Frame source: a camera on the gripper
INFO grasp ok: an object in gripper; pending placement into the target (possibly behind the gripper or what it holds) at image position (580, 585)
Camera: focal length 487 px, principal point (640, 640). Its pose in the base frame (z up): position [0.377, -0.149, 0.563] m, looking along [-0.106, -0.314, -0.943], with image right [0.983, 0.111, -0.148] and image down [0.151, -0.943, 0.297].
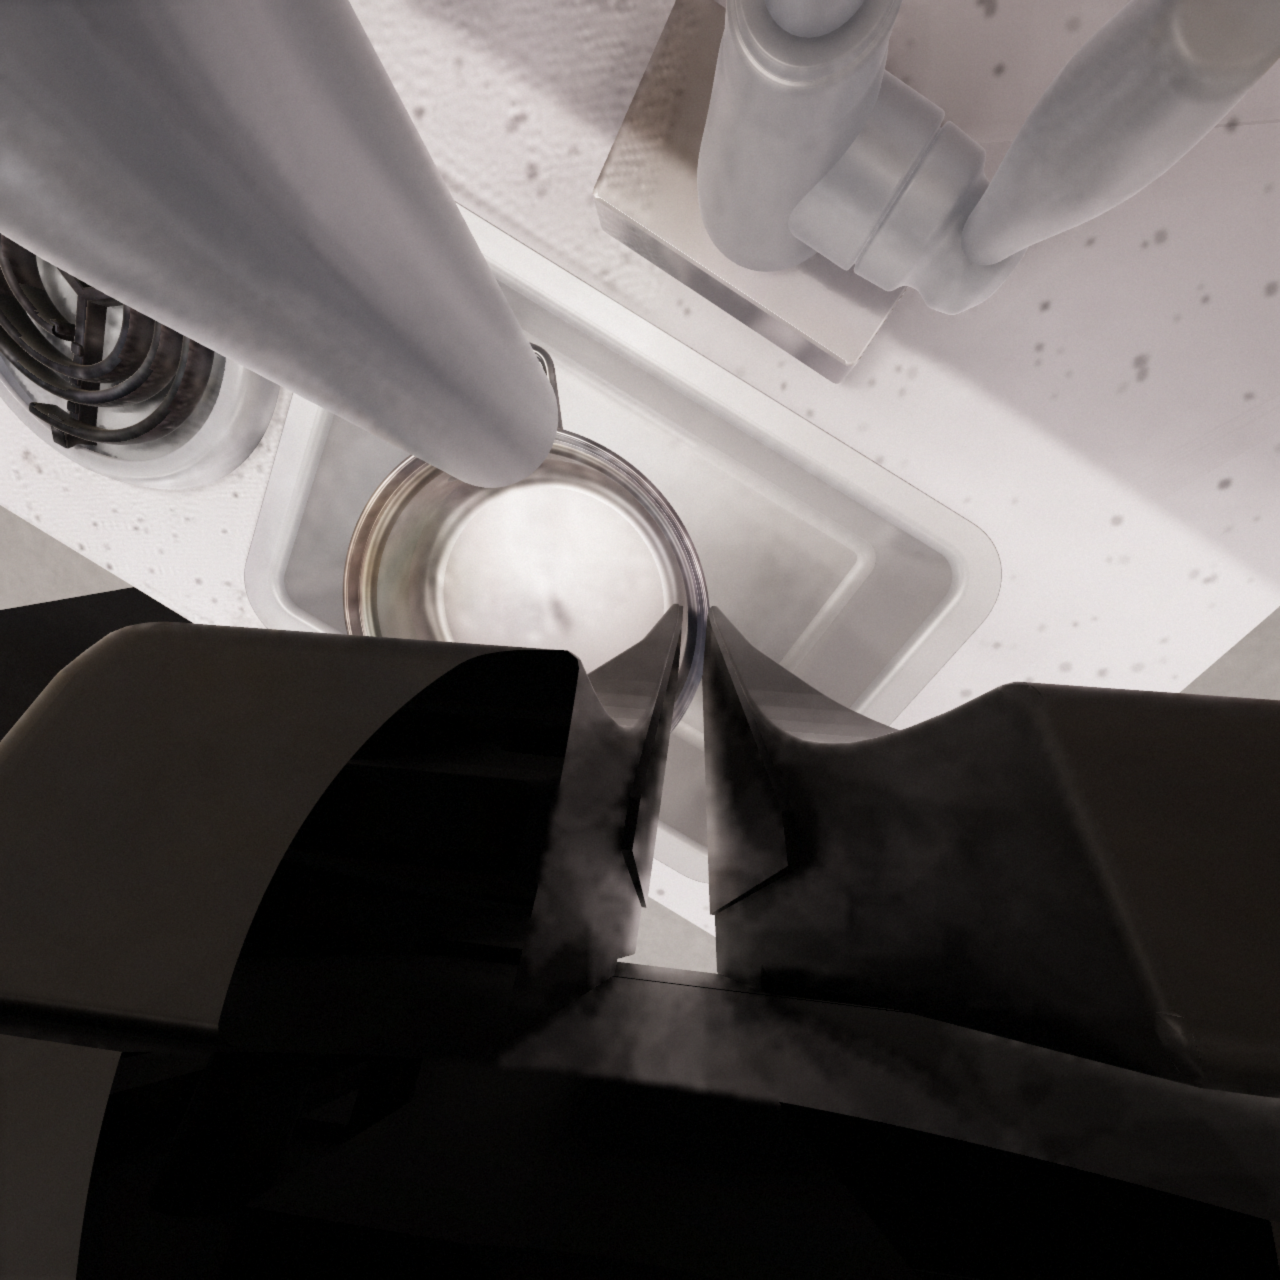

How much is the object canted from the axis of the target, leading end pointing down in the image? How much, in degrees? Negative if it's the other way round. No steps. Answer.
3

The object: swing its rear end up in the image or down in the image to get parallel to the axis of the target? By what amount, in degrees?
Down, 3°

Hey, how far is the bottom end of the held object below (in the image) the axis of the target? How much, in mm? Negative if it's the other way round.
-0.6

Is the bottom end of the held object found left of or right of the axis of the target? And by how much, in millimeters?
0.0 mm

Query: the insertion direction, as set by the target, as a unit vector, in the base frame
[0.00, 0.00, -1.00]

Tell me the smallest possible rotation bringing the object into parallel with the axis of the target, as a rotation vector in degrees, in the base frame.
[4, -2, 0]

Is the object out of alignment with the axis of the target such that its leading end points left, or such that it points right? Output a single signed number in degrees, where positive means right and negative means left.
-3

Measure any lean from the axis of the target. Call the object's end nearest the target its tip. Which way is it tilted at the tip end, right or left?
left

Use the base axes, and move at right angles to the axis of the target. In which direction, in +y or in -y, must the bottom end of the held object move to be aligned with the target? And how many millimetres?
-y, 0.6 mm

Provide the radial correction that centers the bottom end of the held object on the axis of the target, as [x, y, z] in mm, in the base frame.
[0.1, -0.6, 0.0]

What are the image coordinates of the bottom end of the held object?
(552, 604)

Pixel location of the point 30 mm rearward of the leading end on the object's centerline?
(520, 624)

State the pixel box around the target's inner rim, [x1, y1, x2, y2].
[266, 198, 981, 869]

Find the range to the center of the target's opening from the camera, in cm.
19.3 cm

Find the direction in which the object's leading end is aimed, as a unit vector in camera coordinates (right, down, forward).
[0.10, -0.24, 0.96]

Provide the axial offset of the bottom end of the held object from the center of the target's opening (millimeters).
34.7 mm

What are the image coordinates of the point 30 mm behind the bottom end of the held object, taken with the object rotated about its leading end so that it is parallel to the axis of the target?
(516, 630)

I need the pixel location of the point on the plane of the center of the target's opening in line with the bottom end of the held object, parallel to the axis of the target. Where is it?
(580, 584)

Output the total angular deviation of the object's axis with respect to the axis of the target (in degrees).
4°
